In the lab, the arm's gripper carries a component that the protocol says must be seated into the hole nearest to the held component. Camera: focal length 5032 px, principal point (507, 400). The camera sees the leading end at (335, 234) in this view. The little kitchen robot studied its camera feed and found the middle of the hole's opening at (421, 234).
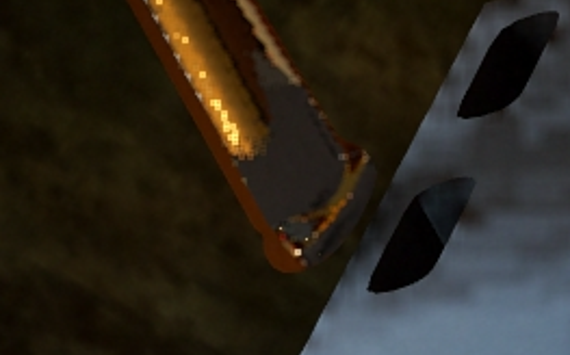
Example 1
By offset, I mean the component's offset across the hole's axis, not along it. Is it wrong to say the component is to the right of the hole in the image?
Yes

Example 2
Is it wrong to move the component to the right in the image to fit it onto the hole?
No

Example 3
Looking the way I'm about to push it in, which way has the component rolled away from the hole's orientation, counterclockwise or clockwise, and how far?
Clockwise, 3°.

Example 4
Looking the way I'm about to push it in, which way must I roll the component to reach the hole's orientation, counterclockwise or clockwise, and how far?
Counterclockwise, 3°.

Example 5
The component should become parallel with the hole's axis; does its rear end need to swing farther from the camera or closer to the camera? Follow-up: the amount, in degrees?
Closer, 1°

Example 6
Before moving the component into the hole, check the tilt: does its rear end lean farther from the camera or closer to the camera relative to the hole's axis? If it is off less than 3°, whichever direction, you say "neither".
neither

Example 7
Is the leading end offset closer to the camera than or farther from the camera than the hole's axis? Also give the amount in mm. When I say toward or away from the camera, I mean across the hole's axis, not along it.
Farther, 8.0 mm

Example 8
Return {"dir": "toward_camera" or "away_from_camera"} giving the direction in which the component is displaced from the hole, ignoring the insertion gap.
{"dir": "away_from_camera"}
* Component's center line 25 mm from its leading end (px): (234, 61)
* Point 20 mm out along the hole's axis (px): (341, 95)
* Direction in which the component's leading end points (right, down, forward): [0.44, 0.78, 0.44]
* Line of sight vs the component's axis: 66°
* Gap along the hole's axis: 1.8 mm
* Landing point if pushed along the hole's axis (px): (342, 247)
